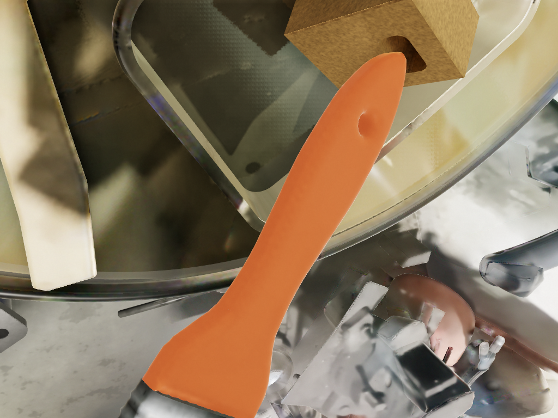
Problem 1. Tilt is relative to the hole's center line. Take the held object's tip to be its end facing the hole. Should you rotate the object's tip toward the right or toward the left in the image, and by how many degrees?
Toward the left, 12°
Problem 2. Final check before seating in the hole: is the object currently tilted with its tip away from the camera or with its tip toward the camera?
It is tilted with its tip 2° away from the camera.
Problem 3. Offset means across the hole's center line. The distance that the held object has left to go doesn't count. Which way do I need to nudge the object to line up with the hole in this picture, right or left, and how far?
Right, 1.7 mm
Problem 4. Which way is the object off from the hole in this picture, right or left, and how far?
Left, 1.7 mm
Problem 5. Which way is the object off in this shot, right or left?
It's off to the left.
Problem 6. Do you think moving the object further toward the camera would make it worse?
Yes
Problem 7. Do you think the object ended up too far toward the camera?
Yes
